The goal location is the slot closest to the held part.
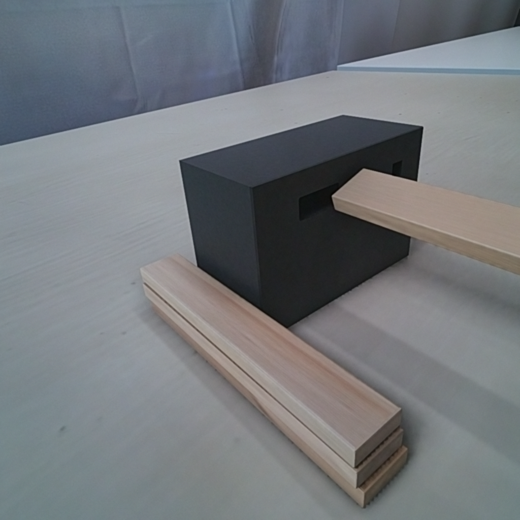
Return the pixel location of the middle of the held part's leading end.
(349, 188)
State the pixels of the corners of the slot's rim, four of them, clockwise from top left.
(298, 198), (338, 182), (338, 205), (299, 222)
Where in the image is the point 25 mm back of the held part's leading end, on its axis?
(412, 207)
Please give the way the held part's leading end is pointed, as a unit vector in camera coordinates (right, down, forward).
[-0.62, -0.35, 0.70]
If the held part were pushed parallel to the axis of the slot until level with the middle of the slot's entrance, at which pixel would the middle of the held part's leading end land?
(343, 187)
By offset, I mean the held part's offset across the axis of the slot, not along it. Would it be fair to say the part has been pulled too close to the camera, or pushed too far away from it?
pushed
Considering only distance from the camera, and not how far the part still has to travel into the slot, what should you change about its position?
Move it closer to the camera
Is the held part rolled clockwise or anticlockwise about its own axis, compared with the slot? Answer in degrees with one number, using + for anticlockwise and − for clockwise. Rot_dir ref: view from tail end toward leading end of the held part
19
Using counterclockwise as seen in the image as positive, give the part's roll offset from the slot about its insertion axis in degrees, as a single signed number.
19
